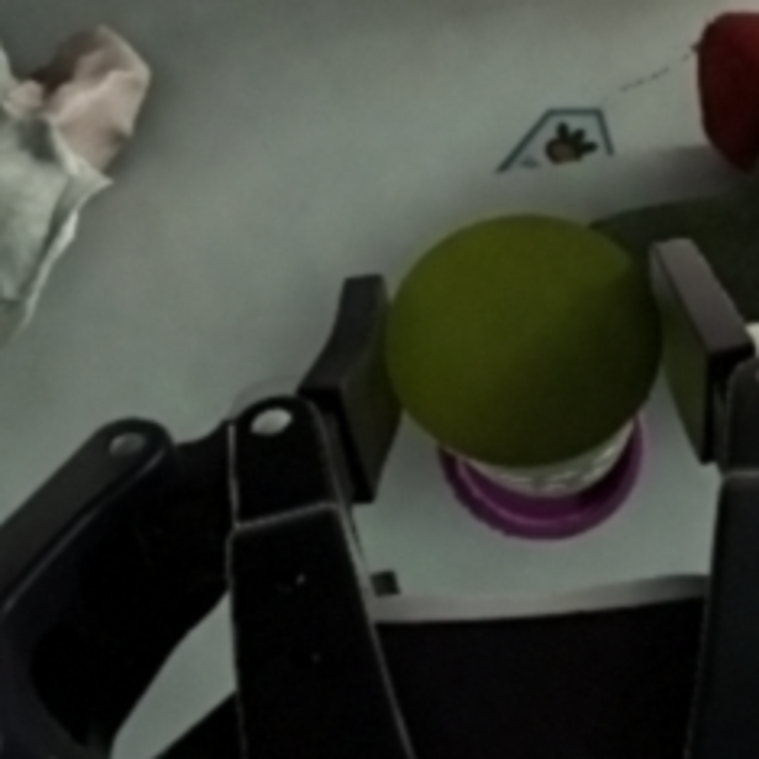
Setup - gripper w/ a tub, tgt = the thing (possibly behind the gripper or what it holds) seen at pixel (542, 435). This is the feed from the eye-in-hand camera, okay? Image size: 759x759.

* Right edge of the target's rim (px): (631, 436)
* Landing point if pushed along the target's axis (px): (541, 426)
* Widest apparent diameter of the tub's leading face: 163 px
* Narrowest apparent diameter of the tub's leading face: 152 px
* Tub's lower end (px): (545, 419)
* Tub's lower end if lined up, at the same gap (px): (547, 429)
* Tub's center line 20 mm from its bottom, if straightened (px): (559, 397)

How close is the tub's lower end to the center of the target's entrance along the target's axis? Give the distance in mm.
Hard to tell from nearly end-on: about 1 to 19 mm. A look from the side would help.
